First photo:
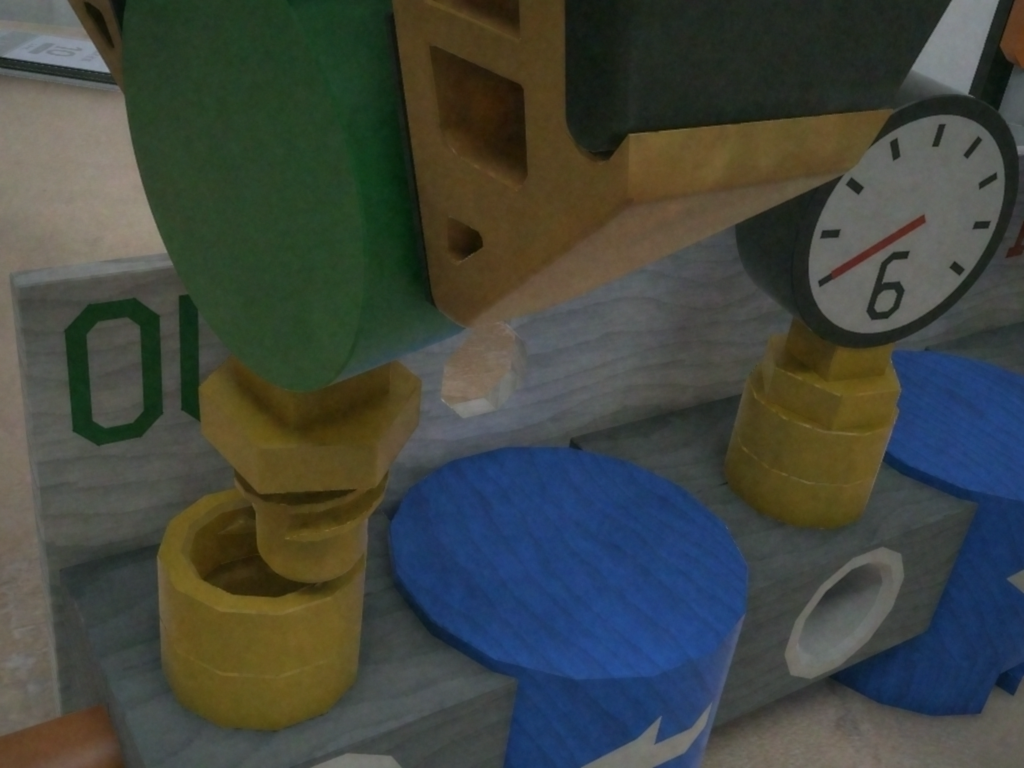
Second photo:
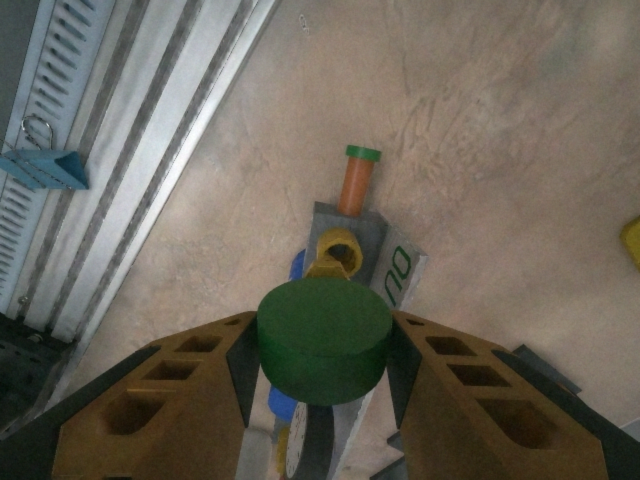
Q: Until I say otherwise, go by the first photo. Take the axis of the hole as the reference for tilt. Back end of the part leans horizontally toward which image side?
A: Left
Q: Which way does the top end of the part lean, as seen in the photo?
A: Left
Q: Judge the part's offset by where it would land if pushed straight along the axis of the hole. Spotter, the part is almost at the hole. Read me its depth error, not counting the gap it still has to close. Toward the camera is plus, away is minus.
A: +6.0 mm
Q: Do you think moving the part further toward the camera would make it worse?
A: Yes
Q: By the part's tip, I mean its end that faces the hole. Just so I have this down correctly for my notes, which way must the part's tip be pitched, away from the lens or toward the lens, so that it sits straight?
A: Toward
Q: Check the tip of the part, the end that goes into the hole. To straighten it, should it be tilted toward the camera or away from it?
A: Toward the camera
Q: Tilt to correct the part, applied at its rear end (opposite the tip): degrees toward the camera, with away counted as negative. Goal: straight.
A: -6°
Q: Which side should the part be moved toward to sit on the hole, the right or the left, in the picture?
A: left
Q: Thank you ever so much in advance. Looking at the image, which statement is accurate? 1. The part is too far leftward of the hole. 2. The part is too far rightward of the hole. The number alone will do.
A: 2
